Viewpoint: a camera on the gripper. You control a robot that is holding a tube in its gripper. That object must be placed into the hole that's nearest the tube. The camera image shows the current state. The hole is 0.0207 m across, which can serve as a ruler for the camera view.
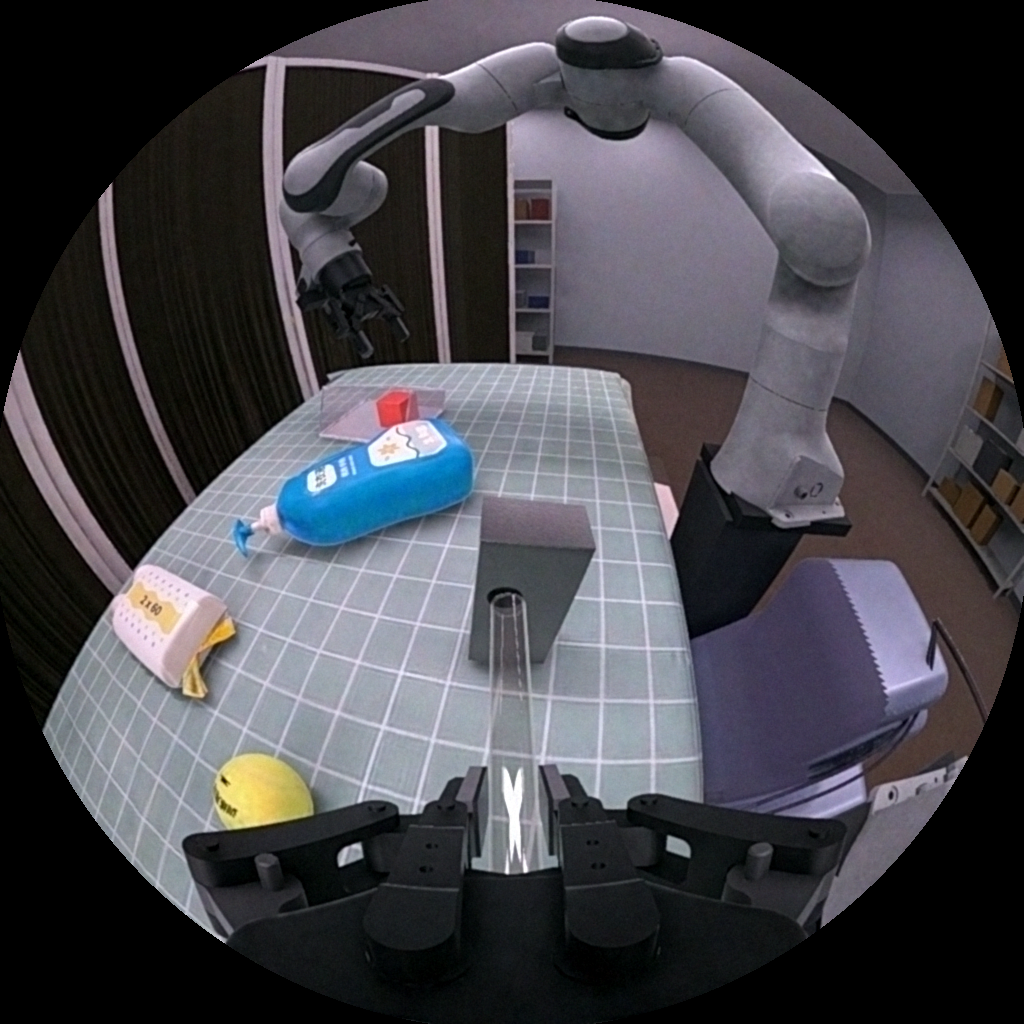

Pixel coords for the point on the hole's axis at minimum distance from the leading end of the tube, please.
(504, 604)
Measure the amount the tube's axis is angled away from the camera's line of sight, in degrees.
48°
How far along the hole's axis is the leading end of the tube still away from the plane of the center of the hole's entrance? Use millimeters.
4.7 mm
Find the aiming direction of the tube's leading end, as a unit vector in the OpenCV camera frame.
[-0.03, -0.55, 0.84]
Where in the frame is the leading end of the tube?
(508, 604)
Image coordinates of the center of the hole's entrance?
(504, 598)
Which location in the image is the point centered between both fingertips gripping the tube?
(513, 794)
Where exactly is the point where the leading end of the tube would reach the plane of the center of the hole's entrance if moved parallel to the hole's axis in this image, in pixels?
(508, 598)
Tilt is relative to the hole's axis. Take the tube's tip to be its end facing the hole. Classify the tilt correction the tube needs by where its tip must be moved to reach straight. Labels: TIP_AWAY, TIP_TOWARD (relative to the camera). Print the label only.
TIP_TOWARD
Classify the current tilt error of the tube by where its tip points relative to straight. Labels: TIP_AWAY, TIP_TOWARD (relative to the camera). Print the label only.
TIP_AWAY
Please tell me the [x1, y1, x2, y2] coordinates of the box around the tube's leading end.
[490, 592, 525, 616]
